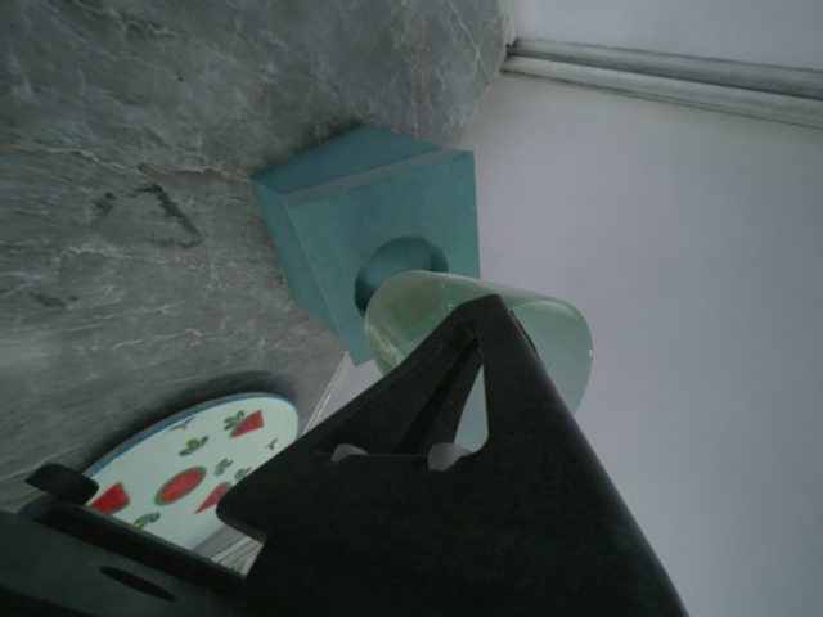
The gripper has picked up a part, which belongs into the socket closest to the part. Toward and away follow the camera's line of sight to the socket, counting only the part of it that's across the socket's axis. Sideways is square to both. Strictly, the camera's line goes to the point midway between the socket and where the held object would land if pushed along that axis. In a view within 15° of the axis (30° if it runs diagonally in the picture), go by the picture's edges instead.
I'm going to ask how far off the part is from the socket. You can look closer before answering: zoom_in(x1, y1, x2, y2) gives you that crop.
zoom_in(230, 170, 550, 490)
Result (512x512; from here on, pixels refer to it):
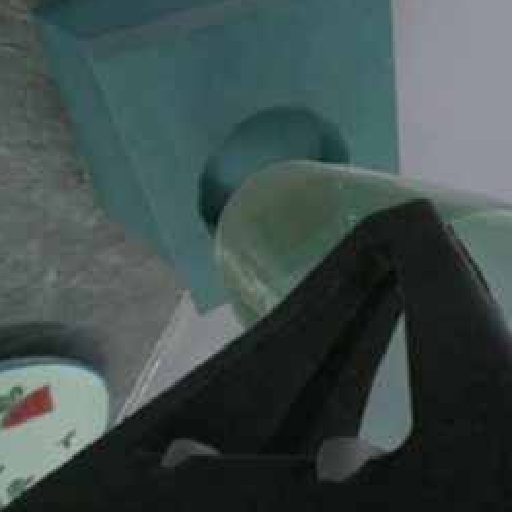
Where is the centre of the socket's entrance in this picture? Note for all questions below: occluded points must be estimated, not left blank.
(279, 187)
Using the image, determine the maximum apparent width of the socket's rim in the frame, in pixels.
167
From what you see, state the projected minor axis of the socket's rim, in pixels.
135
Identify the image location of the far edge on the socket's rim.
(320, 233)
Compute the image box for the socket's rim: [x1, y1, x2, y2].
[198, 106, 349, 258]
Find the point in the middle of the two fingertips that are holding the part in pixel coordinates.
(407, 225)
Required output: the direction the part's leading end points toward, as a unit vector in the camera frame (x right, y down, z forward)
[-0.42, -0.33, 0.84]
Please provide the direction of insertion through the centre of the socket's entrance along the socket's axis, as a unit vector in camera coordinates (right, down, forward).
[-0.43, -0.46, 0.77]
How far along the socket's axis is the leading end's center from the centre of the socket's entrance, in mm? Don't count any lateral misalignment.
21.9 mm
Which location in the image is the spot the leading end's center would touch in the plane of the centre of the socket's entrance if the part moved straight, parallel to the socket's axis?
(265, 210)
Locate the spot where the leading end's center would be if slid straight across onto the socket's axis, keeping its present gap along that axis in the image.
(302, 210)
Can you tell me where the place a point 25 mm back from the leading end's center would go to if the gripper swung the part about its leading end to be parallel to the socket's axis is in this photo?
(318, 269)
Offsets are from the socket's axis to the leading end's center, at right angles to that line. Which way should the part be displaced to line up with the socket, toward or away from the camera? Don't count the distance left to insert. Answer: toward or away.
toward
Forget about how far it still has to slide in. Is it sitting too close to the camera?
No
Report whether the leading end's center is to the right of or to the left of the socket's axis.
Left
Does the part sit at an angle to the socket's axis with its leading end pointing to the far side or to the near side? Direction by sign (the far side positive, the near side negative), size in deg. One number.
+7
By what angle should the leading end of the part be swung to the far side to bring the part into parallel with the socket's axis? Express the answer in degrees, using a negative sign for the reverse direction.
-7
